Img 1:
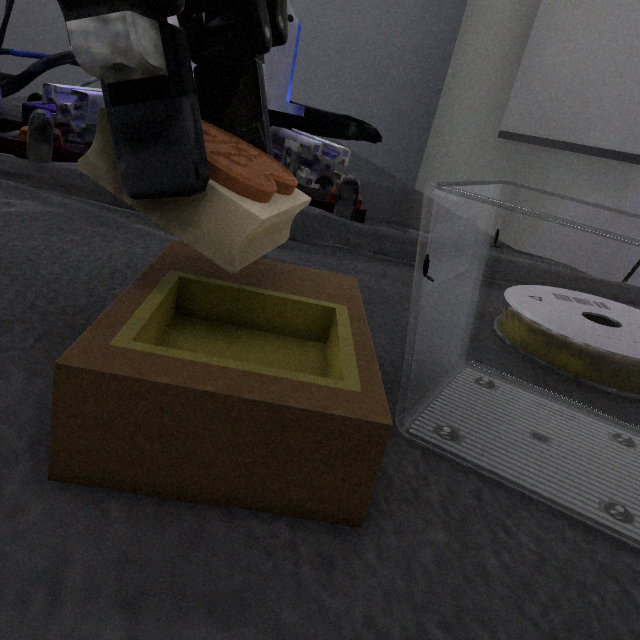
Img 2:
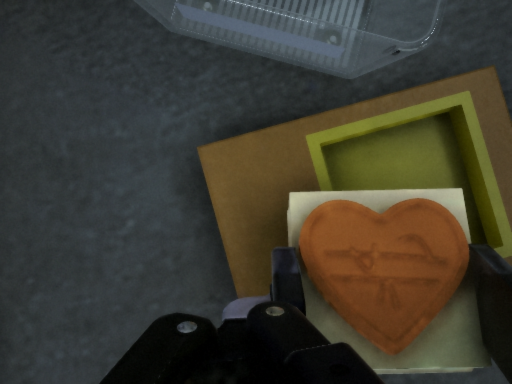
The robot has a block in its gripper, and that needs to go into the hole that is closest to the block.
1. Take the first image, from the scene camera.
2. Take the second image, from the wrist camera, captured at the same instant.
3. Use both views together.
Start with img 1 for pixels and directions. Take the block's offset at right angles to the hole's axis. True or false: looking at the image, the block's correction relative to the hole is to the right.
True
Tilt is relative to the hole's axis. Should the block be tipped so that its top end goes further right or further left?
left
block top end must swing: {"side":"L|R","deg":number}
{"side":"L","deg":18}
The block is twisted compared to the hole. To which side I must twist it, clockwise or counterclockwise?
Counterclockwise
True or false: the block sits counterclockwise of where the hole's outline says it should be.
False.
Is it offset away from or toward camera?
Away
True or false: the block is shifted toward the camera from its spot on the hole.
False
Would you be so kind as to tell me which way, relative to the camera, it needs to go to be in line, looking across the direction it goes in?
Toward the camera
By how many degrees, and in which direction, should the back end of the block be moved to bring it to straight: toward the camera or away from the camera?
7°, away from the camera
